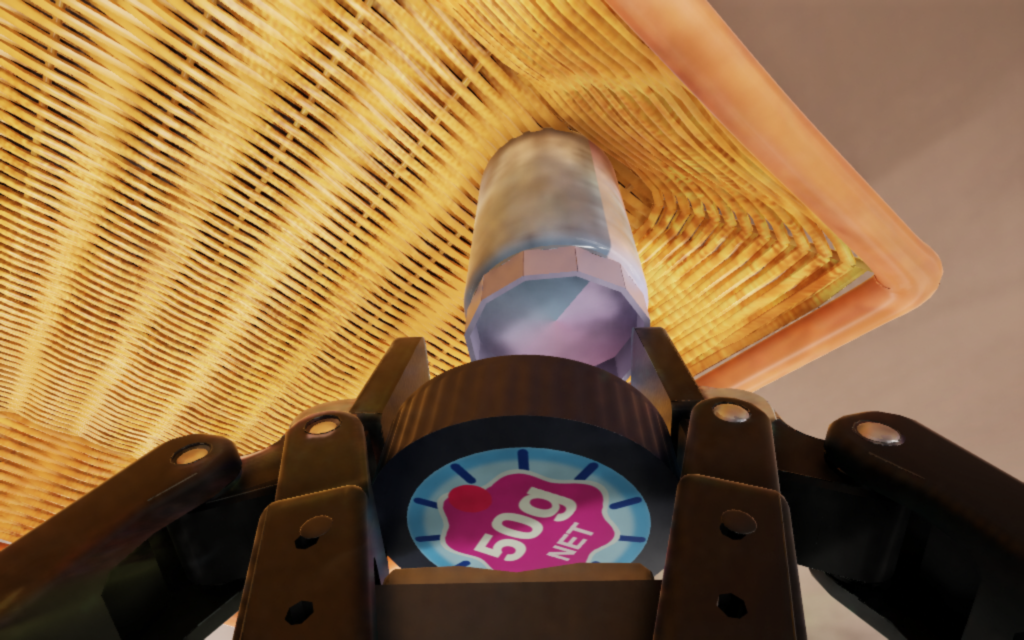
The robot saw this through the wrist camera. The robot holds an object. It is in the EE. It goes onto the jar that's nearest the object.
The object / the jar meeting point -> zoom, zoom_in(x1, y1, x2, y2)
zoom_in(230, 140, 730, 640)
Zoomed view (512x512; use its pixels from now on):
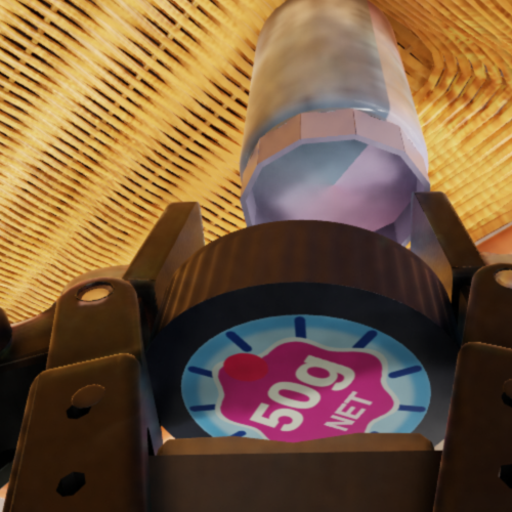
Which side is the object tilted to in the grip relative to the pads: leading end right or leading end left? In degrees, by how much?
1° right
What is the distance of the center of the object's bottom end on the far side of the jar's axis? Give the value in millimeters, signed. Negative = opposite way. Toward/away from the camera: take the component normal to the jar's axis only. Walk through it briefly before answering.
Leading end at (304, 331), jar at (335, 210)
Gap along the axis ≈ 36.8 mm
Pushed straight on, it lands at (305, 191)
Its miss has a component of 19.5 px toward the camera
Scale that way ≈ 3.05 px/mm
Offset = 19.5 / 3.05 = 6.4 mm
Final answer: -6.4
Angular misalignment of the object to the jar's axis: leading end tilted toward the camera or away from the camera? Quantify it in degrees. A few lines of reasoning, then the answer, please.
Leading end at (304, 331)
10 mm back along its center line: (304, 379)
If it were straight, that would be at (304, 384)
The difference has a component of 4.0 px toward the camera
At about 2.96 px/mm, that's 4.0 / 2.96 = 1.4 mm
Its tail end leans asin(1.4 / 10) = 8° that way, so its leading end points away from the camera
Final answer: 8° away
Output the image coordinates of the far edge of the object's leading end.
(309, 414)
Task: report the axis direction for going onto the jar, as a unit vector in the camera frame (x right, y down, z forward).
[0.03, -0.67, 0.74]
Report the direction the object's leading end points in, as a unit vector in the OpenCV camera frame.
[0.04, -0.56, 0.82]
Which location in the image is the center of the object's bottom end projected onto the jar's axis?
(342, 349)
